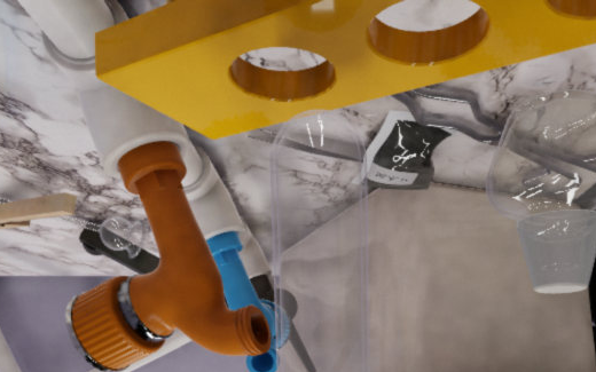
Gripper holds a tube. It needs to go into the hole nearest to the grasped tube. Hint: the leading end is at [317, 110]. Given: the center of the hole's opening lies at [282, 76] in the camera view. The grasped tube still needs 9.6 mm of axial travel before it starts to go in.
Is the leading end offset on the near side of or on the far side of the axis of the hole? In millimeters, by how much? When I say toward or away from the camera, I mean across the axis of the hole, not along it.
near side, 5 mm
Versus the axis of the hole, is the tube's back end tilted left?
no
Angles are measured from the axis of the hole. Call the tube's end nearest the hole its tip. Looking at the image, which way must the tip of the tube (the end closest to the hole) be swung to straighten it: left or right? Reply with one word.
right
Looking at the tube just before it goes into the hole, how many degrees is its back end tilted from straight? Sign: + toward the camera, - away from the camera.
-10.5°
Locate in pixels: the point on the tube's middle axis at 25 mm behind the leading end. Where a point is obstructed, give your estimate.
[320, 237]
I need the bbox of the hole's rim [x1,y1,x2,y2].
[229, 47, 334, 100]
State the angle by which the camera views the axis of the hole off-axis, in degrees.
63.0°
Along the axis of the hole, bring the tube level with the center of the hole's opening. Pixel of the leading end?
[317, 64]
